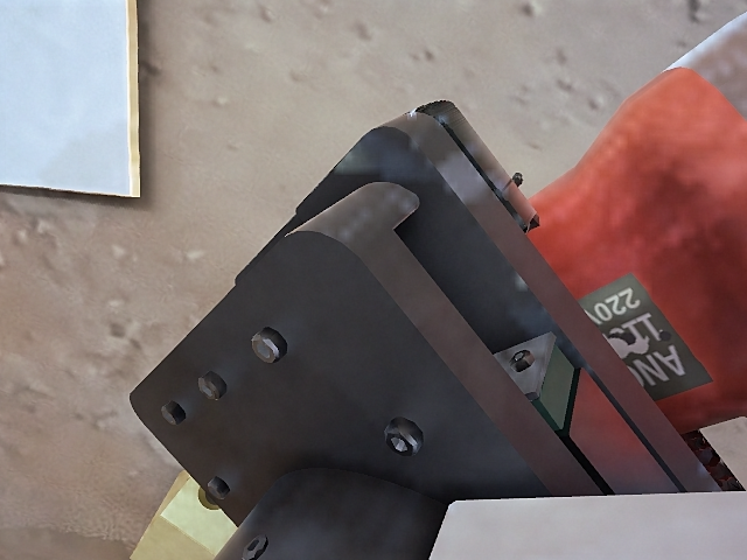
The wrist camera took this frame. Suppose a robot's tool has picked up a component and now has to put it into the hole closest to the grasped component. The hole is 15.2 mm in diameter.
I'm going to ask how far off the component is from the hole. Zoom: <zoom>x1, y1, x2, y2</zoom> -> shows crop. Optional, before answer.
<zoom>170, 420, 290, 540</zoom>
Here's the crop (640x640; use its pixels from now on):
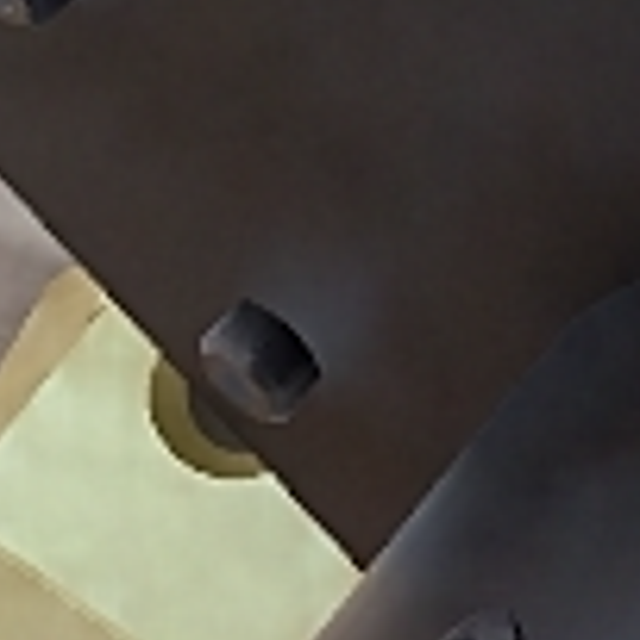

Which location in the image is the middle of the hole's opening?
[231, 397]

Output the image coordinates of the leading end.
[244, 385]

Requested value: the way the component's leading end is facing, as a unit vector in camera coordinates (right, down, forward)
[-0.67, 0.50, 0.55]

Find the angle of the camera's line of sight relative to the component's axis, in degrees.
28

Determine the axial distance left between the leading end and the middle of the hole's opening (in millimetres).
2

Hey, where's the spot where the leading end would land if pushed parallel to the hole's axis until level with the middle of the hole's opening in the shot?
[235, 397]

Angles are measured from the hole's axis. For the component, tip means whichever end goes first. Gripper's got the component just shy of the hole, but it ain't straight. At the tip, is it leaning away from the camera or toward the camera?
Away

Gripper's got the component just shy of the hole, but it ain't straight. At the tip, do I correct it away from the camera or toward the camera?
Toward

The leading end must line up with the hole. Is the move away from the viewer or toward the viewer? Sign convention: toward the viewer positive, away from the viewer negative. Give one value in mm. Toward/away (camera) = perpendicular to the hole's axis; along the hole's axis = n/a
0

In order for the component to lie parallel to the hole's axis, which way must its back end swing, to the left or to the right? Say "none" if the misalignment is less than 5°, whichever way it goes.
Left

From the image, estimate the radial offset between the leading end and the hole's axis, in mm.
0
